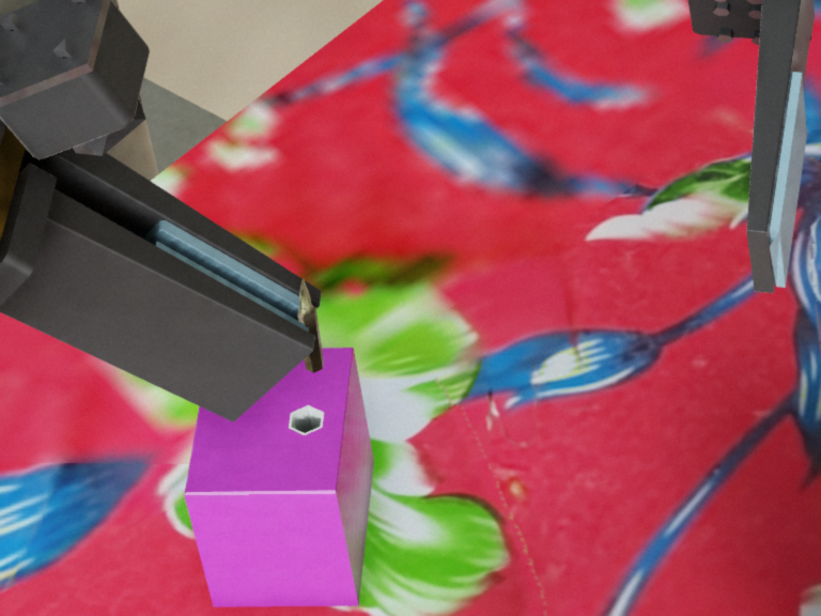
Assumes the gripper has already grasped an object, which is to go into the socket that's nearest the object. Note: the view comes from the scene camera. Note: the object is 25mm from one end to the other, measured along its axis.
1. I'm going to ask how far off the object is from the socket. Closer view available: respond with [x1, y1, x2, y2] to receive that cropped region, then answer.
[190, 270, 410, 490]
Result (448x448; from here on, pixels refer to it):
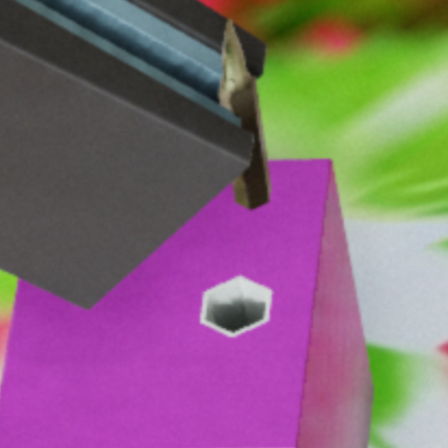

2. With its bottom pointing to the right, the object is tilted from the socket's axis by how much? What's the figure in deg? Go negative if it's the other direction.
-2

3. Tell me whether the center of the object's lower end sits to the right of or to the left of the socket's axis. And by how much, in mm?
4 mm right

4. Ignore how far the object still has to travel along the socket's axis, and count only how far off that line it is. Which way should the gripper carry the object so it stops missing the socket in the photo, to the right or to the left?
It should carry it to the left.
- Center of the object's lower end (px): (253, 196)
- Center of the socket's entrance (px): (236, 306)
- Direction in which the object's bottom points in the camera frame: [0.08, 0.70, 0.71]
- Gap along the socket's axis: 17 mm
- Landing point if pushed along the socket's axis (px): (275, 304)
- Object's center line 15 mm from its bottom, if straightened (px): (234, 97)
